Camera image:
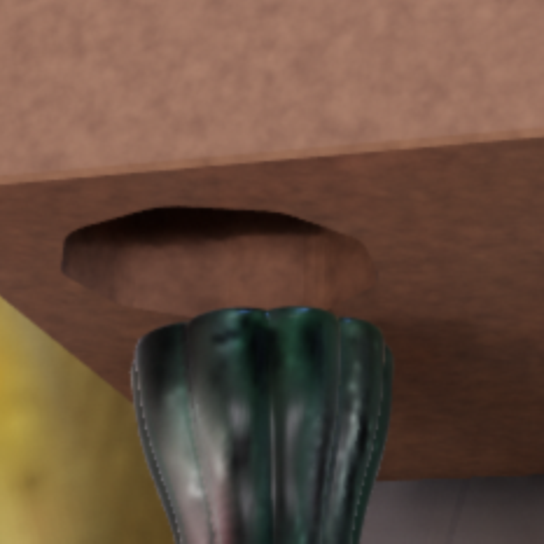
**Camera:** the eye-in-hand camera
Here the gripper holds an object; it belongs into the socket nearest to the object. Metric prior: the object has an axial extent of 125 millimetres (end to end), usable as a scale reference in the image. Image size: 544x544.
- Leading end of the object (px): (264, 339)
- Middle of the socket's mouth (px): (218, 267)
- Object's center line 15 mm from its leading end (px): (259, 510)
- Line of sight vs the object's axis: 71.6°
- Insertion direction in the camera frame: [0.03, -0.89, 0.46]
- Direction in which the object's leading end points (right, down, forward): [0.02, -0.89, 0.46]
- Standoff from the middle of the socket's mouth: 7.5 mm
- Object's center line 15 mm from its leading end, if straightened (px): (257, 510)
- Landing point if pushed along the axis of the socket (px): (267, 259)
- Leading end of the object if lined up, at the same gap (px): (214, 346)
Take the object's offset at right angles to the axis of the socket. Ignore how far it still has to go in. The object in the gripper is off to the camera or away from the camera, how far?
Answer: To the camera, 2.6 mm.
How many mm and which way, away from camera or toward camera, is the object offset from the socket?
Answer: 2.6 mm toward the camera.
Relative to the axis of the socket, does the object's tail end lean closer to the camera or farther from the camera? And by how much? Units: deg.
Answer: Closer, 0.2°
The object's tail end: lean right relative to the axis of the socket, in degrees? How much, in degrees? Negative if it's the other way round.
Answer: +0.7
